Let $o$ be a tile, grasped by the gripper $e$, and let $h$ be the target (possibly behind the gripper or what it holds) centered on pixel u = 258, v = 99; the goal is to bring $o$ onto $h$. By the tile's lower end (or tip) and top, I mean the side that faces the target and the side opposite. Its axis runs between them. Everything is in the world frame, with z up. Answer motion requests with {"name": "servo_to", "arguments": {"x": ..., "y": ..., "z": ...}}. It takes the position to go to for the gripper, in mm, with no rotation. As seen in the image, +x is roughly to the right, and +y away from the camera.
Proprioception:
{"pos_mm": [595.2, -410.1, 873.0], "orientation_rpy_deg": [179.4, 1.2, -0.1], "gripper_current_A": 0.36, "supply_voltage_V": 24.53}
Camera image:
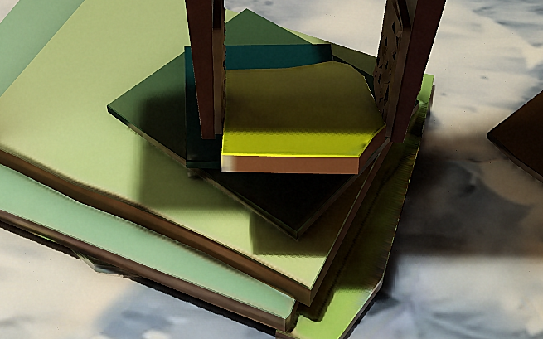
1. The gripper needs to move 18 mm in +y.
{"name": "servo_to", "arguments": {"x": 595.2, "y": -392.1, "z": 873.0}}
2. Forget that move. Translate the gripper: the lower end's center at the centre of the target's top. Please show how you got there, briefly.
Now at [595.2, -410.1, 873.0]
Move by [-11.2, 23.5, -16.0]
x: 595.2 - 11.2 = 584.0
y: -410.1 + 23.5 = -386.6
z: 873.0 - 16.0 = 857.0
Final answer: {"name": "servo_to", "arguments": {"x": 584.0, "y": -386.6, "z": 857.0}}
